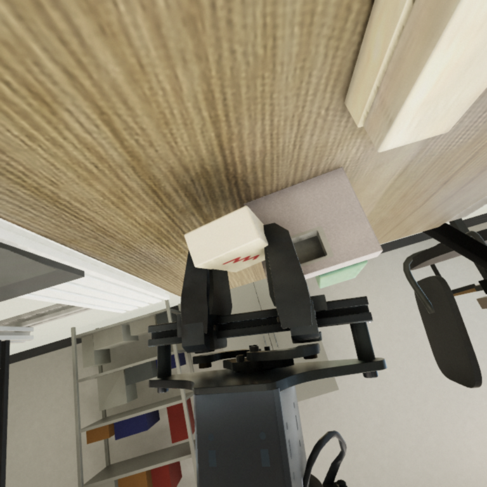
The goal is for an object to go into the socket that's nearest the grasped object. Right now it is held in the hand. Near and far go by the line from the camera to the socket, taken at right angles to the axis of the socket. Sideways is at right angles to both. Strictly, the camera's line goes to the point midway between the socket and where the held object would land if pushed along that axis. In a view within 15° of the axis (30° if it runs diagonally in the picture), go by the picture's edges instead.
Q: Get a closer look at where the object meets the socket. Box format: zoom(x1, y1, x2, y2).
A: zoom(130, 150, 340, 360)
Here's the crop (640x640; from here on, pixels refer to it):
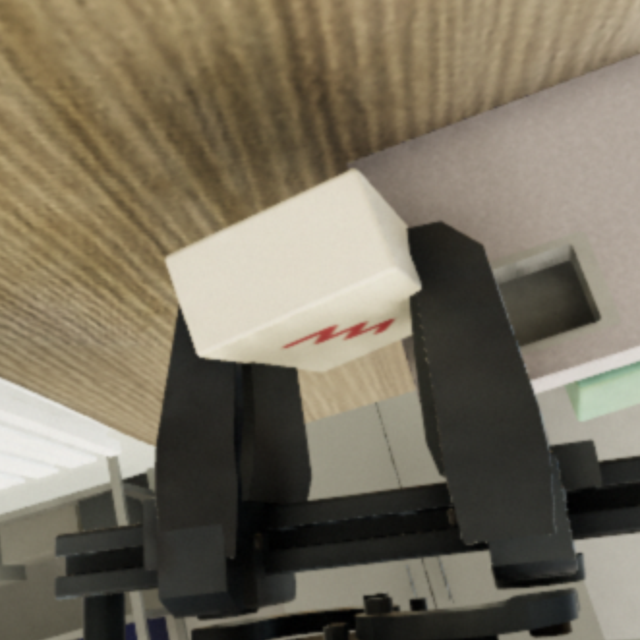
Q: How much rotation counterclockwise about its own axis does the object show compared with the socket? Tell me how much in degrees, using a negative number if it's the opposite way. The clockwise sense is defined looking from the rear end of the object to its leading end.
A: 4
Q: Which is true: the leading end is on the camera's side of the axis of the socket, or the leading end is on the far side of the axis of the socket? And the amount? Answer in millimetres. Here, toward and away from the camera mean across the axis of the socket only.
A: 11.8 mm to the far side
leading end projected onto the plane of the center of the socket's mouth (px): [377, 314]
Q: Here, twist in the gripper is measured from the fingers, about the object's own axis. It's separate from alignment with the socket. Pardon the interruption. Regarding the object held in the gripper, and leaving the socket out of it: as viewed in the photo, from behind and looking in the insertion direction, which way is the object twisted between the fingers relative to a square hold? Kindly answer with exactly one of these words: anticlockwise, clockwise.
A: anticlockwise
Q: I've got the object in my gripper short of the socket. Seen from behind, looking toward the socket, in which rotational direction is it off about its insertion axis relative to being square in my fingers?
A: Counter-clockwise
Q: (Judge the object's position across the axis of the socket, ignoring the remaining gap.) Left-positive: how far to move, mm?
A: -23.7 mm
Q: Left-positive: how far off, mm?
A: 23.7 mm
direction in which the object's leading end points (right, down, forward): [0.24, 0.14, 0.96]
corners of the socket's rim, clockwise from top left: [421, 294], [571, 242], [602, 319], [446, 371]
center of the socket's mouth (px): [509, 306]
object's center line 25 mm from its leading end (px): [343, 295]
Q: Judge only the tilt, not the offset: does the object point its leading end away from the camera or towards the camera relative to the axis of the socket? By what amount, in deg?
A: 8 degrees away
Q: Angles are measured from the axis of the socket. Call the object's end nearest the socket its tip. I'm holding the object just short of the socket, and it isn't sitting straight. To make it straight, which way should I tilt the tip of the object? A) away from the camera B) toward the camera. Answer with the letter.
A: B
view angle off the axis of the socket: 15 degrees
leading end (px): [374, 311]
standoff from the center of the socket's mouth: 2.7 mm
